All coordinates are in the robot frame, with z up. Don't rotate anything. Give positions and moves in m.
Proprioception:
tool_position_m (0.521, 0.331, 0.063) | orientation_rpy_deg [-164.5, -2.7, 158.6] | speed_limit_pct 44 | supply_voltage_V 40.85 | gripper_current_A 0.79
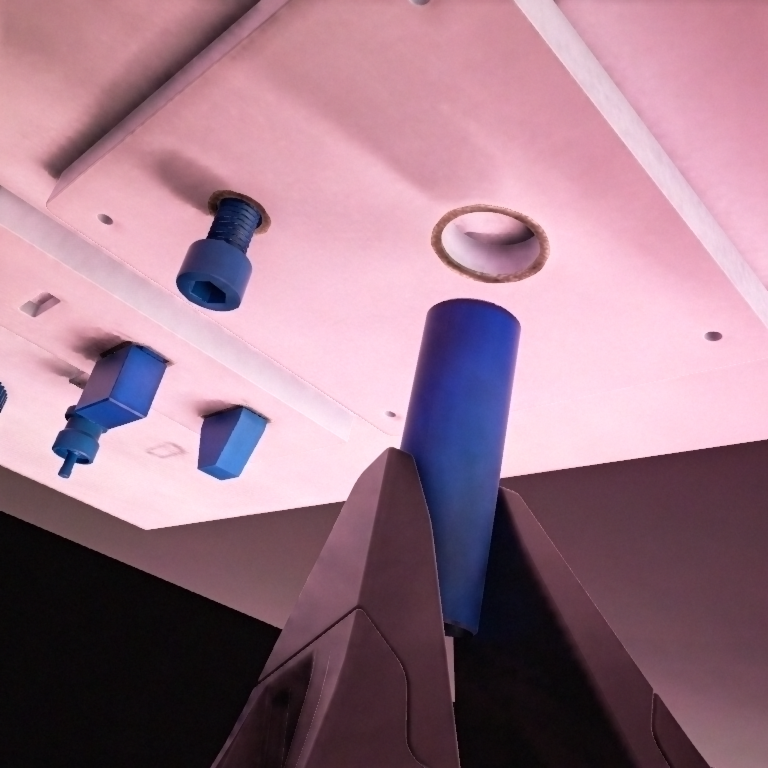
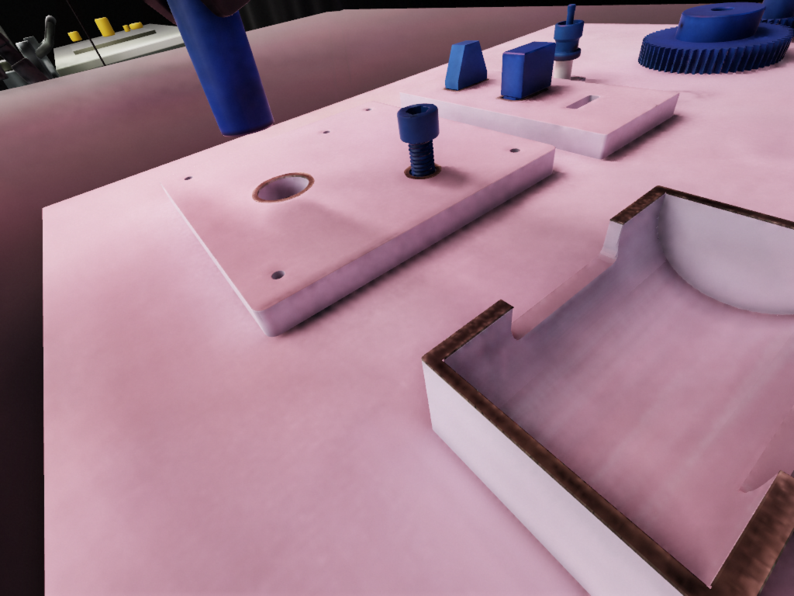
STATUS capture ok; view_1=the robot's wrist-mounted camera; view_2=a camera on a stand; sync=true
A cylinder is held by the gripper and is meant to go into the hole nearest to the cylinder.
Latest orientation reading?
[-164.5, -2.7, 158.6]

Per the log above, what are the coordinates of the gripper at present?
(0.521, 0.331, 0.063)

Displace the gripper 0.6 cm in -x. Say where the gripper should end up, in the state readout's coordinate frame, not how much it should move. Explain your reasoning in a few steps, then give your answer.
Now at (0.521, 0.331, 0.063)
Move by (-0.006, 0.000, 0.000)
x: 0.521 - 0.006 = 0.515
y: 0.331 + 0.000 = 0.331
z: 0.063 + 0.000 = 0.063
Answer: (0.515, 0.331, 0.063)

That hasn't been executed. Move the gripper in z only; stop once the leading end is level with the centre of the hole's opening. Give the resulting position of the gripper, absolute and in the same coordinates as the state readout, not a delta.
(0.521, 0.331, 0.040)
